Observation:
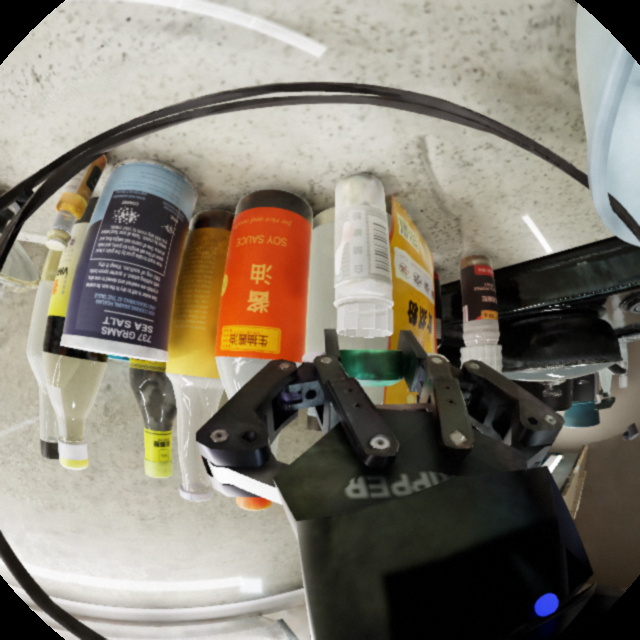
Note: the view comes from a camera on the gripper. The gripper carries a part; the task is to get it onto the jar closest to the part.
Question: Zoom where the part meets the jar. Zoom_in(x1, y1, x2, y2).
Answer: zoom_in(310, 290, 420, 400)
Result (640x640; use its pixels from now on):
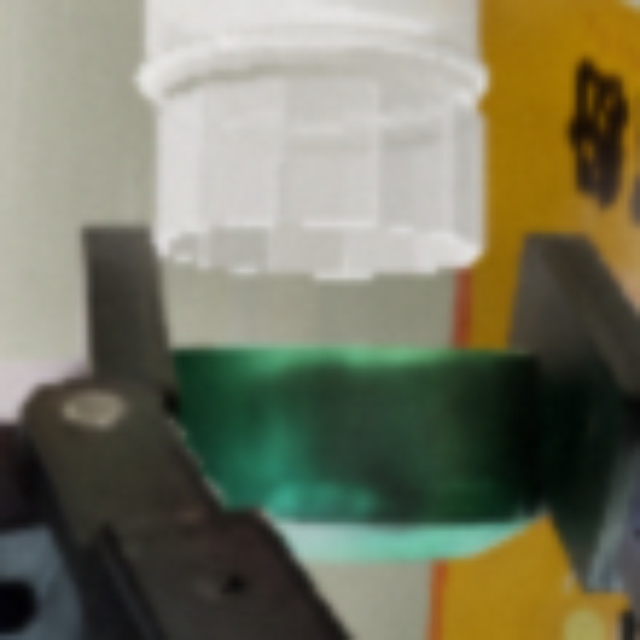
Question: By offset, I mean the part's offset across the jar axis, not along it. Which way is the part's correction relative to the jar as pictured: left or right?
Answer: Left
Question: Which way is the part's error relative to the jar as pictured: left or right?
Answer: Right
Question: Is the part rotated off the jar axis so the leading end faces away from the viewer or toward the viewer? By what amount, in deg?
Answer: 4 degrees toward
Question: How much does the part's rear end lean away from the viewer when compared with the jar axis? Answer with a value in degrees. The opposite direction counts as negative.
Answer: 4
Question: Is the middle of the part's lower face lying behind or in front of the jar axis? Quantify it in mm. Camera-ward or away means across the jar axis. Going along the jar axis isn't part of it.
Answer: Unclear from this view: somewhere between 15.0 mm in front and 2.0 mm behind. A closer look or another angle would help.
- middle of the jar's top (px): (316, 253)
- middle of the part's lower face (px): (340, 354)
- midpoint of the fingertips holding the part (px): (329, 304)
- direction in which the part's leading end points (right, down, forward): [0.03, -0.99, 0.14]
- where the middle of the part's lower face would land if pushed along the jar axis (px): (342, 237)
